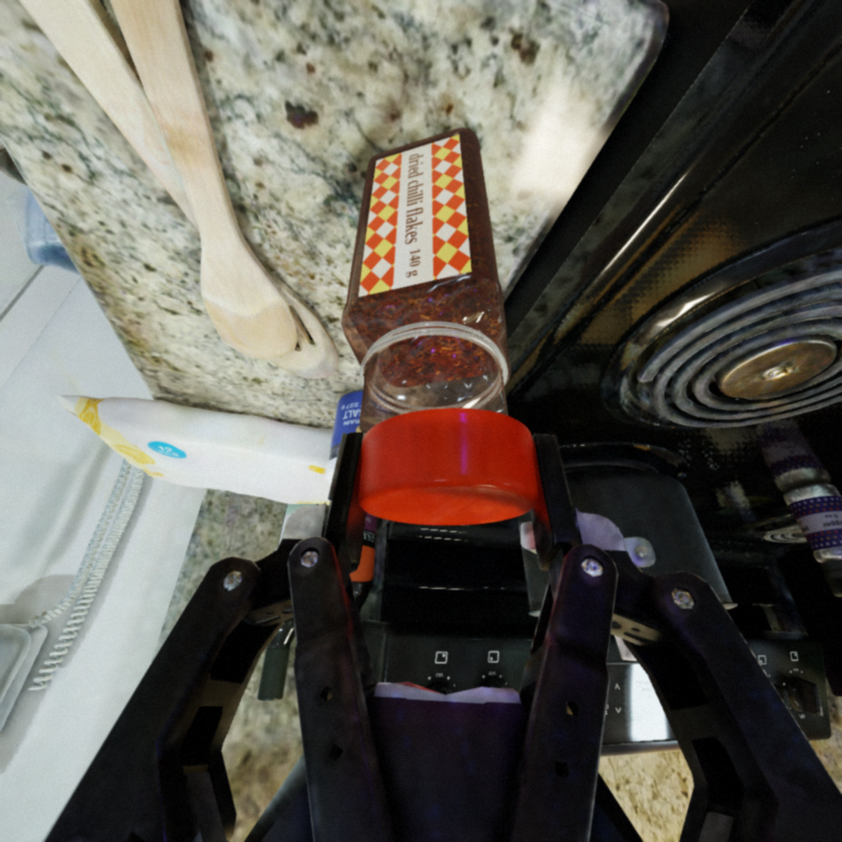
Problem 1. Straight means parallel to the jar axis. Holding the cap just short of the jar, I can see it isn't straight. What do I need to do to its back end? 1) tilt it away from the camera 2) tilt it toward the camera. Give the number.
2

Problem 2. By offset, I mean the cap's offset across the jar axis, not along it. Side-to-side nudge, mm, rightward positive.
-4.0 mm

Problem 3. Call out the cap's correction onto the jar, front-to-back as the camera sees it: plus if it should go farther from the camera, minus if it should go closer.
-2.4 mm

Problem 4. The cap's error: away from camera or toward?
Away from the camera.

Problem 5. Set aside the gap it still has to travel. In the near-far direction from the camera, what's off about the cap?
It's too far from the camera.
